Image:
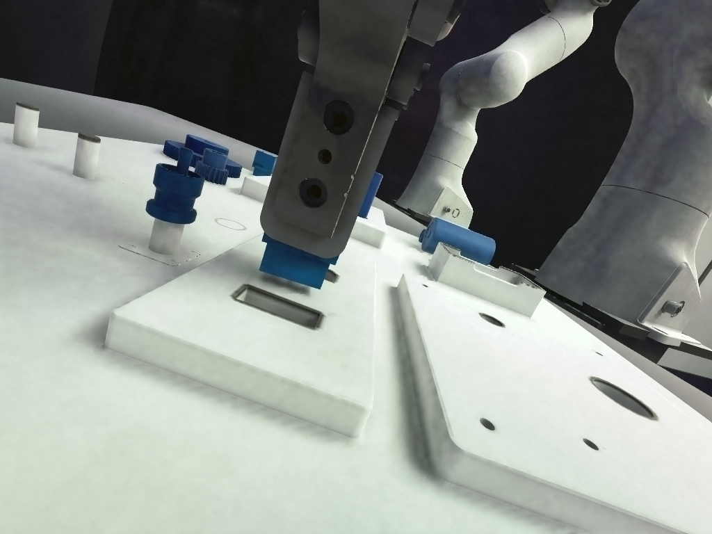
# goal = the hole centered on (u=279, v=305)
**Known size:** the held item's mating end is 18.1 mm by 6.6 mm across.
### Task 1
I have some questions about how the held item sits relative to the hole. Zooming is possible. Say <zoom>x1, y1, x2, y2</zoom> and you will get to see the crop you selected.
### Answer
<zoom>210, 210, 360, 360</zoom>
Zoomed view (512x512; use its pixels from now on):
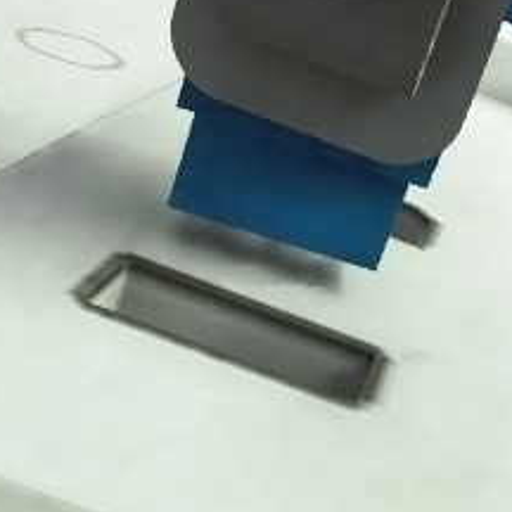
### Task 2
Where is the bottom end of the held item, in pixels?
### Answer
(277, 226)
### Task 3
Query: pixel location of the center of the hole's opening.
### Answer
(236, 326)
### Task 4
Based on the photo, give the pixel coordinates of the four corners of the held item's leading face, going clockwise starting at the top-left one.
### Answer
(179, 181), (378, 245), (378, 273), (166, 206)
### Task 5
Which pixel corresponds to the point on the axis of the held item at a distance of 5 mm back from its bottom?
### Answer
(296, 173)
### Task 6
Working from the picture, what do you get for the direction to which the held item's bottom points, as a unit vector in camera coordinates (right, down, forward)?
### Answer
[-0.36, 0.89, 0.27]
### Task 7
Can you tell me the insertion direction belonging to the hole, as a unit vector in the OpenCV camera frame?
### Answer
[-0.36, 0.89, 0.27]
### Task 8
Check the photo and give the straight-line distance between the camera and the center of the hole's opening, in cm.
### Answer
8.7 cm
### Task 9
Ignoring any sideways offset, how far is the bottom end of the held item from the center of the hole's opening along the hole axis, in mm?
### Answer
3.1 mm
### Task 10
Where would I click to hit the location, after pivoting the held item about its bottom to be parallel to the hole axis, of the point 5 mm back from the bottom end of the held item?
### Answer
(296, 173)
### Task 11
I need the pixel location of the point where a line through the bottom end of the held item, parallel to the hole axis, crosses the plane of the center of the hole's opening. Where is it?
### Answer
(266, 259)
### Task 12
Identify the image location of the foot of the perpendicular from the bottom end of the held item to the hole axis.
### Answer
(249, 289)
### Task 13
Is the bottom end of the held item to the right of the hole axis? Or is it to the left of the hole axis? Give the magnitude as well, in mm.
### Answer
Right, 0.5 mm
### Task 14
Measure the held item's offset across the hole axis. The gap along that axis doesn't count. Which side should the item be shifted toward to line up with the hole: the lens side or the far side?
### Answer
the lens side
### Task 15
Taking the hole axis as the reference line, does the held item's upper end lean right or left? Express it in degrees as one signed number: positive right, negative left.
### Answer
0.0
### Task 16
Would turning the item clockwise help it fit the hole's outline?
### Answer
Yes.
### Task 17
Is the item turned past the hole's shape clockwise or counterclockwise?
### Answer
counterclockwise
